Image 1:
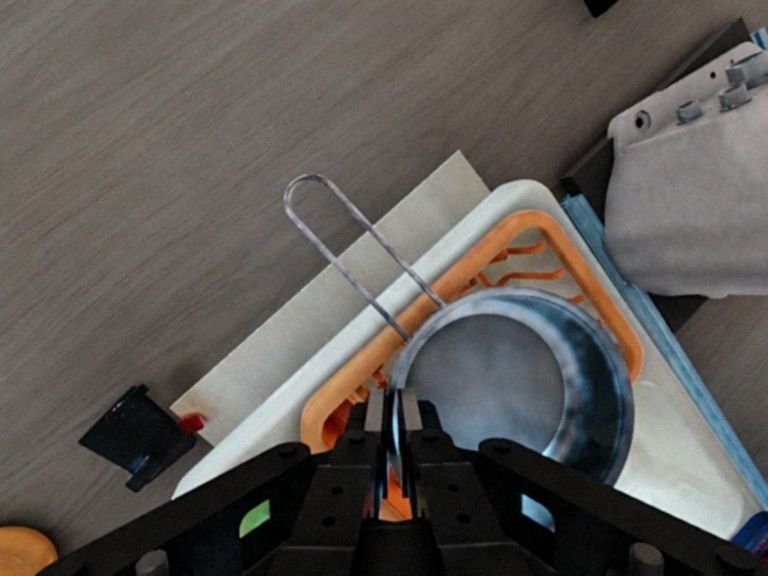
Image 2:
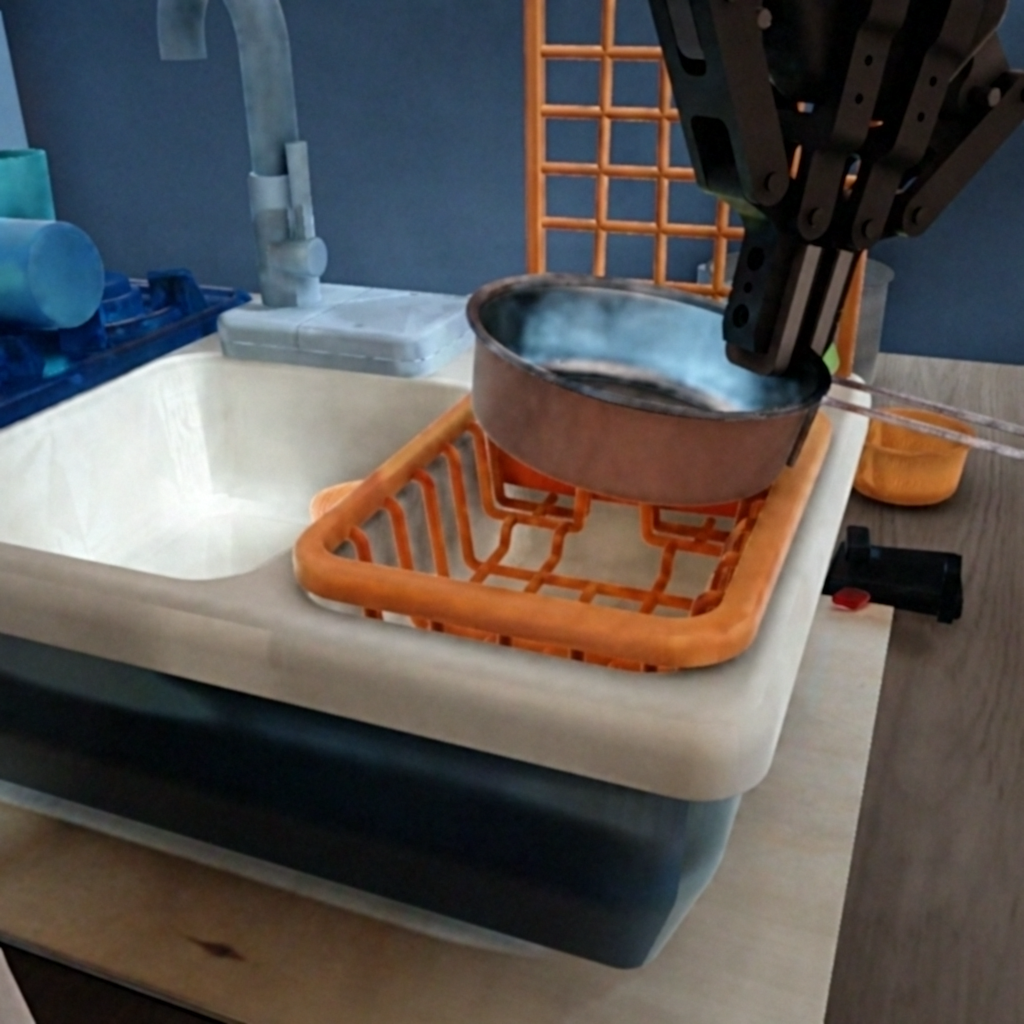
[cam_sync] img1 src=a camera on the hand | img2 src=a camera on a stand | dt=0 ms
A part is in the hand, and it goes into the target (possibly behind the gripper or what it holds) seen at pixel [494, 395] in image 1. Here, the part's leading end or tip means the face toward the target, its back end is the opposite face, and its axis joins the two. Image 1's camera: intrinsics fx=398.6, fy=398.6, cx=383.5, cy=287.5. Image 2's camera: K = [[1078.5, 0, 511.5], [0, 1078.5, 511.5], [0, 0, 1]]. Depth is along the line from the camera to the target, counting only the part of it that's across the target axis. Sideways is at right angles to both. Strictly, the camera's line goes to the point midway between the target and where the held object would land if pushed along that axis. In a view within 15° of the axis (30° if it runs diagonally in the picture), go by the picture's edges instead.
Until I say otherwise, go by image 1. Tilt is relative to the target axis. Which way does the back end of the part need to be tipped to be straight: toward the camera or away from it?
The back end needs to be tipped away from the camera.
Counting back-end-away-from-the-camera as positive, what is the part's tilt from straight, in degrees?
-11 degrees
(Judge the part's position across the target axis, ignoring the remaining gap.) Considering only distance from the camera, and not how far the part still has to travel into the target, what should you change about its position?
Move it farther from the camera
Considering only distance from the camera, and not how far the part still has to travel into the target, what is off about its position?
It is too close to the camera
